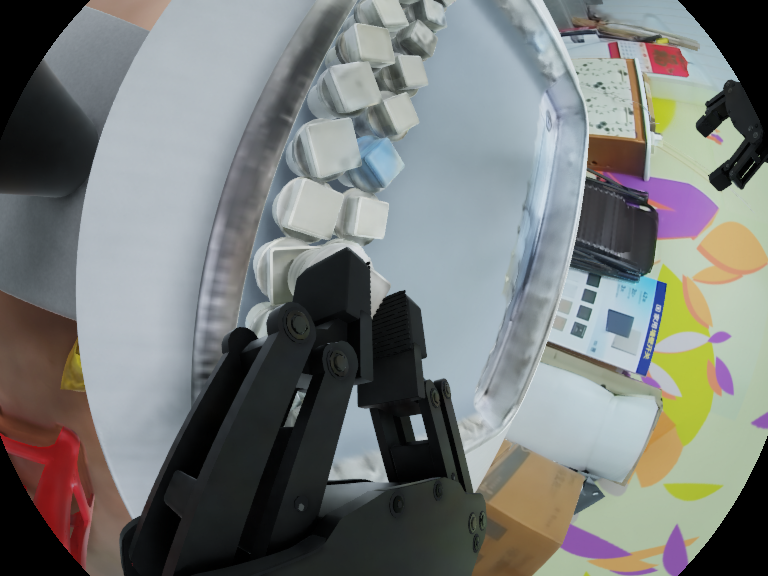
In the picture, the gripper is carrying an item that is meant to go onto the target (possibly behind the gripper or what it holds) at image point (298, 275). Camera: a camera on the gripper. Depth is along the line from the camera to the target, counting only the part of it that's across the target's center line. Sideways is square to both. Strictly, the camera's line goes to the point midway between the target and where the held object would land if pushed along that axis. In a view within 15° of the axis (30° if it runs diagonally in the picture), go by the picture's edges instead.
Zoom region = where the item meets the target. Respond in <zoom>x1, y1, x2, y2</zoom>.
<zoom>260, 220, 370, 330</zoom>
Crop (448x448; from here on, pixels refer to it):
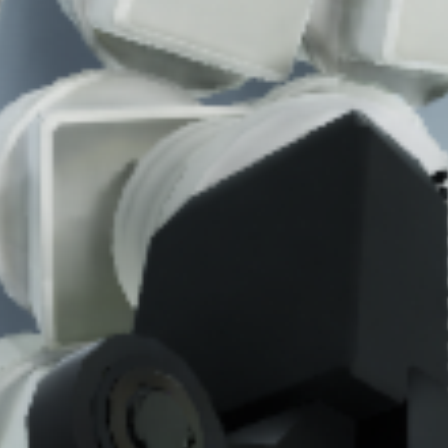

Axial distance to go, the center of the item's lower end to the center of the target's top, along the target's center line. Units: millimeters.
5.0 mm

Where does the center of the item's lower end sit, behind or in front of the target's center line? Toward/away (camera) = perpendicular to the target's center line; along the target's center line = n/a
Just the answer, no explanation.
Behind

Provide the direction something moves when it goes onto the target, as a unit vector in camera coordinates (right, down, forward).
[-0.66, -0.24, 0.71]

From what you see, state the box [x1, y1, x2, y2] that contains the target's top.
[43, 104, 262, 357]

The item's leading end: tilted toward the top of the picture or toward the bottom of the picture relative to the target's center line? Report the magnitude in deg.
Up, 0.1°

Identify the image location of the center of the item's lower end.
(212,228)

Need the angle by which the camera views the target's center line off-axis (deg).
27.7°

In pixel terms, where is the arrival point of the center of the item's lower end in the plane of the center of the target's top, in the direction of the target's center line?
(187,217)

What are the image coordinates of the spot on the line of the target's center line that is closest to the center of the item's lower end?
(179,239)

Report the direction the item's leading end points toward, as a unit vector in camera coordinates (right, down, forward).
[-0.66, -0.24, 0.71]

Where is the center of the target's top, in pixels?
(155,227)

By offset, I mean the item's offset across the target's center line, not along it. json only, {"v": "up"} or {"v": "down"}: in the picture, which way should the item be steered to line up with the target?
{"v": "down"}

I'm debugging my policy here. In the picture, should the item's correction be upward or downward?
Downward
